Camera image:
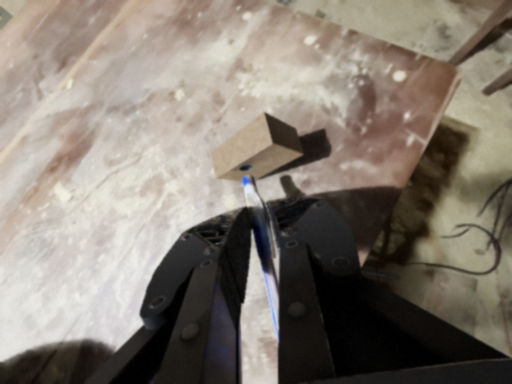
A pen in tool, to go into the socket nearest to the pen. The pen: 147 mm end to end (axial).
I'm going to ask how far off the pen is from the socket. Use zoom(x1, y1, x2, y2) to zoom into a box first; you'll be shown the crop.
zoom(190, 120, 290, 220)
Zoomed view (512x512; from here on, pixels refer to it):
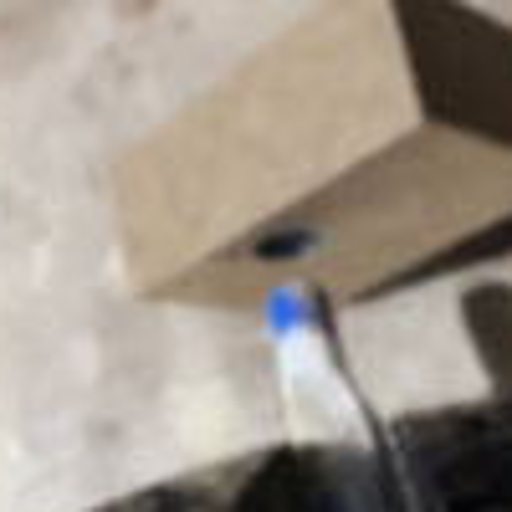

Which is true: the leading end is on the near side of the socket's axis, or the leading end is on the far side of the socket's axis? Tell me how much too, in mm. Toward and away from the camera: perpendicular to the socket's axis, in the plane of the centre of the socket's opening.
far side, 1.8 mm

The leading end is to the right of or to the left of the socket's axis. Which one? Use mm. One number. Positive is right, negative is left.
-0.2

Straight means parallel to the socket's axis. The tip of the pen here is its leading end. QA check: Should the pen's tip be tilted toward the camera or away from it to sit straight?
The tip should be tilted 11° toward the camera.

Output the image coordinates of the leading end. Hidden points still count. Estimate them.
(296,288)

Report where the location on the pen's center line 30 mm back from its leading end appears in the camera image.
(338,478)

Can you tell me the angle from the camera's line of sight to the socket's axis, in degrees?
69 degrees

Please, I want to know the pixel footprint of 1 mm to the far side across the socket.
2.5

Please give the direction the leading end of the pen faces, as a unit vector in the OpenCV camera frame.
[-0.20, -0.88, 0.43]

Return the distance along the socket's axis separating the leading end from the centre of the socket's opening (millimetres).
6.1 mm

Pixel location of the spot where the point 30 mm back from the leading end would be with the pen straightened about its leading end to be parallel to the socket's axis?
(343,488)

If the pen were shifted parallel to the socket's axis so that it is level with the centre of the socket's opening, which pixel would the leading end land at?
(288,250)
